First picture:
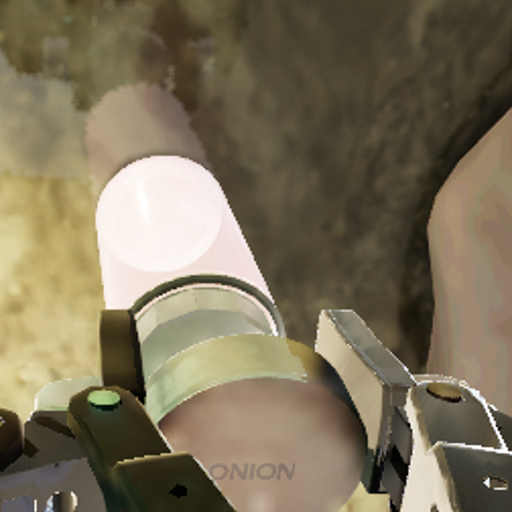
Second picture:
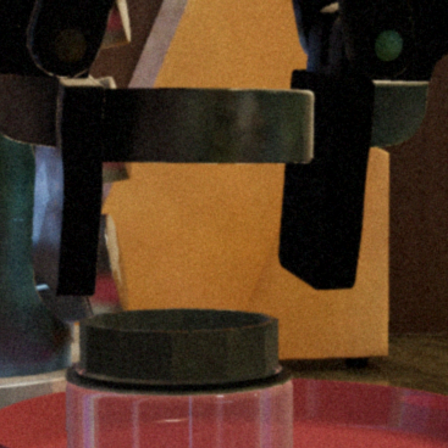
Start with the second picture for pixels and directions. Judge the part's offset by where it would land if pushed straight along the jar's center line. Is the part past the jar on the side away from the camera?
No
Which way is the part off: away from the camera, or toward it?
toward
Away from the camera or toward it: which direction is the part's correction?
Away from the camera.
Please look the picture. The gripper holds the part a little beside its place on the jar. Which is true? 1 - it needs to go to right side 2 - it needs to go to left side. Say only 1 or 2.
2
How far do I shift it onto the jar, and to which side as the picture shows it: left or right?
3 mm to the left
